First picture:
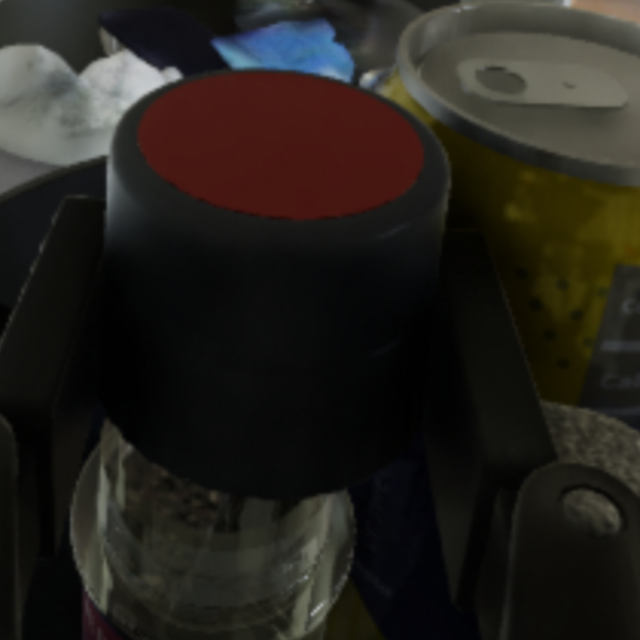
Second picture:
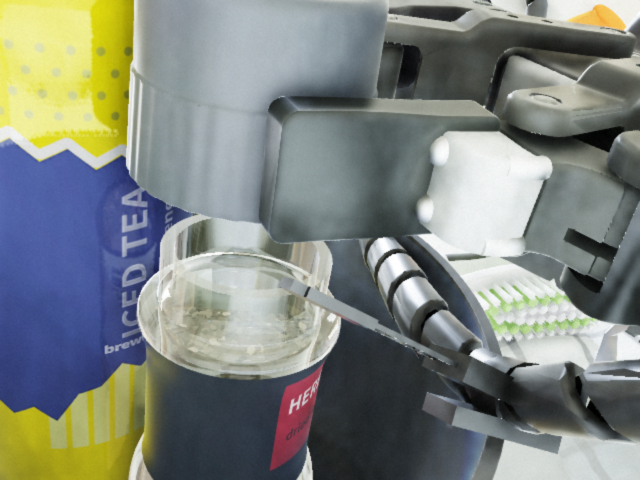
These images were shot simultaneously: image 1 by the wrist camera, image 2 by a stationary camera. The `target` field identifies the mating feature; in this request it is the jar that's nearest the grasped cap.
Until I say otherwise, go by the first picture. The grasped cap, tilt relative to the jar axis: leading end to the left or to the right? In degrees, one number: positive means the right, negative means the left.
+1
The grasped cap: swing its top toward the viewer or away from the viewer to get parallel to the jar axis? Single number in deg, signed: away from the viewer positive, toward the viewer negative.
-1
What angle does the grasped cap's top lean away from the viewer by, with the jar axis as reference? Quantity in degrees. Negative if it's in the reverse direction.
+1
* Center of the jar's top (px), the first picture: [220, 440]
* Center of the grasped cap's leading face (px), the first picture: [260, 359]
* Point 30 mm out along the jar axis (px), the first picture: [235, 265]
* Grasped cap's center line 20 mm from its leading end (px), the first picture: [271, 232]
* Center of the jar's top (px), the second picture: [248, 248]
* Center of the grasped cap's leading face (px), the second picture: [249, 166]
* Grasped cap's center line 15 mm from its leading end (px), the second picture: [256, 88]
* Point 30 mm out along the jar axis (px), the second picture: [265, 97]
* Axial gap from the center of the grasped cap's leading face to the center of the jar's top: 15.3 mm
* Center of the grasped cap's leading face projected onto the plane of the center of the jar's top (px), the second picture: [242, 237]
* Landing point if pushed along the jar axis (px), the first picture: [250, 444]
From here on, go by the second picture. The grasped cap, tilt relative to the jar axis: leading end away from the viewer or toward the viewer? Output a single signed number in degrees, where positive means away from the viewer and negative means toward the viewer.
+1
